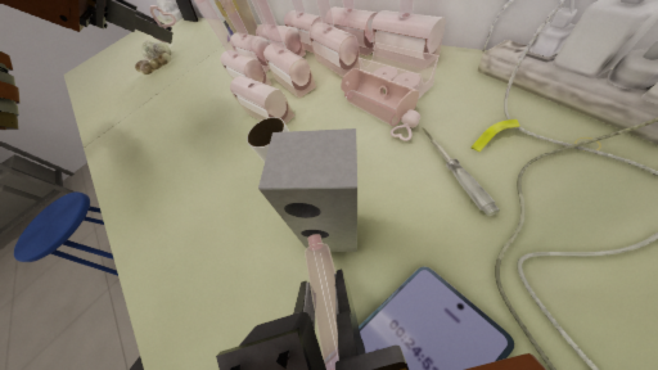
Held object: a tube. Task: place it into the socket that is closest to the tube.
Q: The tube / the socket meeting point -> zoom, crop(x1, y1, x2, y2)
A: crop(240, 200, 390, 350)
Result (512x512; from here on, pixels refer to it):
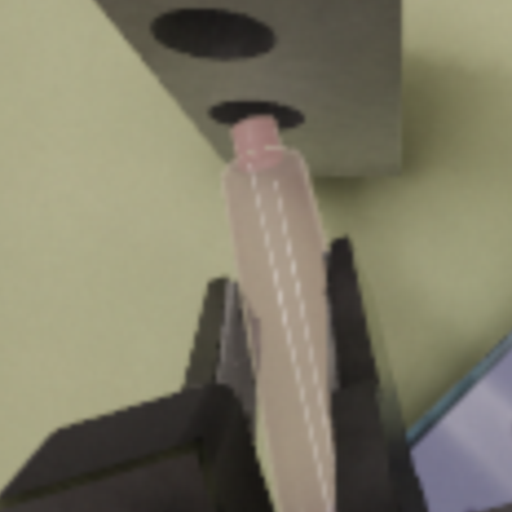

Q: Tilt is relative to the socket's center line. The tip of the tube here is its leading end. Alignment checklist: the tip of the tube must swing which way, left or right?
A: right

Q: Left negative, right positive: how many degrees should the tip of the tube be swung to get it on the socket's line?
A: 17°

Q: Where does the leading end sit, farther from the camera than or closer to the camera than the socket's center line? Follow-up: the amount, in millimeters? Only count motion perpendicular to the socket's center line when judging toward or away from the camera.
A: Unclear from this view: probably between 7.0 mm closer and 8.0 mm farther. I'd look again from closer, or from another side.

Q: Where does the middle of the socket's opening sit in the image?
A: (256, 116)

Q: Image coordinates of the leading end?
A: (253, 125)

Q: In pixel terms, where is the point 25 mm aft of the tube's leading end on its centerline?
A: (276, 231)

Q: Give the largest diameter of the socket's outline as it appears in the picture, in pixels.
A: 97

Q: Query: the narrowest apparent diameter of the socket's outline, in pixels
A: 30

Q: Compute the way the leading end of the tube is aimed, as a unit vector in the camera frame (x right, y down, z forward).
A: [-0.24, -0.80, 0.54]

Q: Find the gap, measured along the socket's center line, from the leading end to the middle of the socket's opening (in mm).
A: 2.7

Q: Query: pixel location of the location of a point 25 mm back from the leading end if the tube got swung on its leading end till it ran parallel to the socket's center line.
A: (243, 235)

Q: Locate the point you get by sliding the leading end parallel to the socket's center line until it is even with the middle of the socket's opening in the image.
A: (254, 114)

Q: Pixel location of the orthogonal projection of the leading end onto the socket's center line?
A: (256, 127)
